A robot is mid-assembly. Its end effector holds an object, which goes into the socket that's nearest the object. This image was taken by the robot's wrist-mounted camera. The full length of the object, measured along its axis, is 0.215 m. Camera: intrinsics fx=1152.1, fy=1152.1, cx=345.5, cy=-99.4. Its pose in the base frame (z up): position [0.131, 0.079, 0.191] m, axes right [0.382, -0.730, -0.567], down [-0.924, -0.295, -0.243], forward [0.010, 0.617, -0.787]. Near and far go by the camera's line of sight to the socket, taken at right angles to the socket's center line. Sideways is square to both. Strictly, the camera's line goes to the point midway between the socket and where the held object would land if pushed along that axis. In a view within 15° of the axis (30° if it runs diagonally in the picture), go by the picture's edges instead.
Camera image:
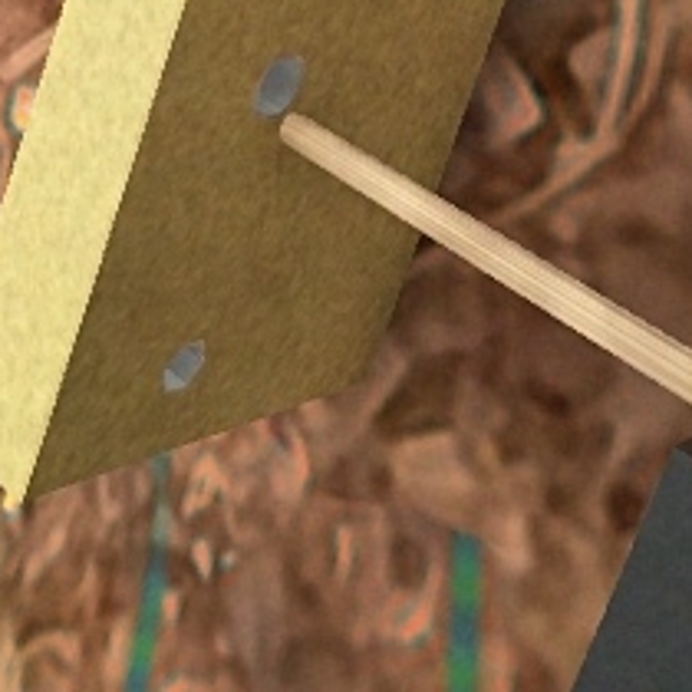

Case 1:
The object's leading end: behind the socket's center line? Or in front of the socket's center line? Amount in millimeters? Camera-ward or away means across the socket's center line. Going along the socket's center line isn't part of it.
Behind, 2.4 mm
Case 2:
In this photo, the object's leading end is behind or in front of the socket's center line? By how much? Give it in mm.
Behind, 2.4 mm
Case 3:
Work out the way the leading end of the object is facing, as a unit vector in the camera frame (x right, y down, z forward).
[-0.72, -0.31, 0.62]
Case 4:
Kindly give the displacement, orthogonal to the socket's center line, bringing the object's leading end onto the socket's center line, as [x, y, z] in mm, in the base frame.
[4.8, -0.1, 1.4]
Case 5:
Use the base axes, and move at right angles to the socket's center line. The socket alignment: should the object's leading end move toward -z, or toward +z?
+z
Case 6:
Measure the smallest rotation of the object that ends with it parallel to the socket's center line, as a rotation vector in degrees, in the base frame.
[0, 0, -1]
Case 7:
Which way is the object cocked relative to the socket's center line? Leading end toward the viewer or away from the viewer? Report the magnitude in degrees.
0 degrees
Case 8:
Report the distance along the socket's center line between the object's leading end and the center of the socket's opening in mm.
3.8 mm
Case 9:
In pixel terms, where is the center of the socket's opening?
(279, 86)
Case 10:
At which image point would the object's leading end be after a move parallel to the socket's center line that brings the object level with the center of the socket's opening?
(272, 115)
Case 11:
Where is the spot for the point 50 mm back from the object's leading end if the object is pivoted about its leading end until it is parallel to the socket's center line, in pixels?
(553, 295)
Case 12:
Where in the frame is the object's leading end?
(288, 125)
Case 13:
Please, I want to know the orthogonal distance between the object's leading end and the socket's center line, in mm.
5.0 mm
